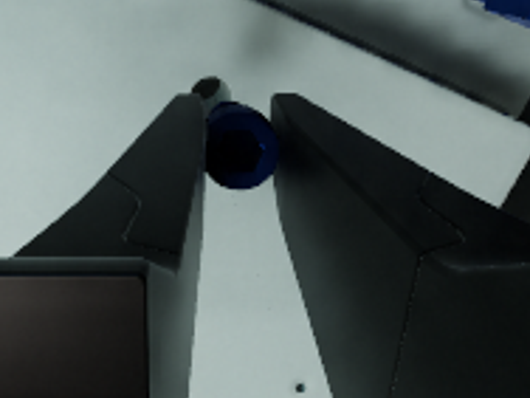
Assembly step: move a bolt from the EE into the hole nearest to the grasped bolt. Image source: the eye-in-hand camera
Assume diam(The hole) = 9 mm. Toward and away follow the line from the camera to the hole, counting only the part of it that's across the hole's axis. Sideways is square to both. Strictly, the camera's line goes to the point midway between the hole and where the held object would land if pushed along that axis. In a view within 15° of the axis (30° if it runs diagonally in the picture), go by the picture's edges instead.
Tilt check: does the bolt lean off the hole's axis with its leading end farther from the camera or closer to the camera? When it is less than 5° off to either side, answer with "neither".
Farther
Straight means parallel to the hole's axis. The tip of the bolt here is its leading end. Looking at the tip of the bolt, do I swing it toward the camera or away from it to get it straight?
Toward
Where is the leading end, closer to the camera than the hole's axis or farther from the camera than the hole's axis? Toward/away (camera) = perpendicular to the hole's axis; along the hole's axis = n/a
Farther
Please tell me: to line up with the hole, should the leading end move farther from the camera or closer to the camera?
Closer
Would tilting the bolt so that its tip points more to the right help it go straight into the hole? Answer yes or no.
no
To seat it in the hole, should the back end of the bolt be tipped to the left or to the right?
right
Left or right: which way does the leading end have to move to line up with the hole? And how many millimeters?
Left, 1 mm
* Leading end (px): (228, 120)
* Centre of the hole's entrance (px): (210, 97)
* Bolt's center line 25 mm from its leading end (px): (238, 147)
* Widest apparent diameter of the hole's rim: 41 px
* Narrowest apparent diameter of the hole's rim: 39 px
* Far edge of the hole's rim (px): (220, 114)
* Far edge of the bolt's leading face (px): (239, 137)
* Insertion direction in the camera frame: [-0.07, -0.22, 0.97]
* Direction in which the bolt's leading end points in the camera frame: [0.05, -0.10, 0.99]
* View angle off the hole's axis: 18°
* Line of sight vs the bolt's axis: 11°
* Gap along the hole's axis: 13 mm
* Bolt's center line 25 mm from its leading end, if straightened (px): (256, 166)
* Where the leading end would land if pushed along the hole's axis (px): (218, 102)
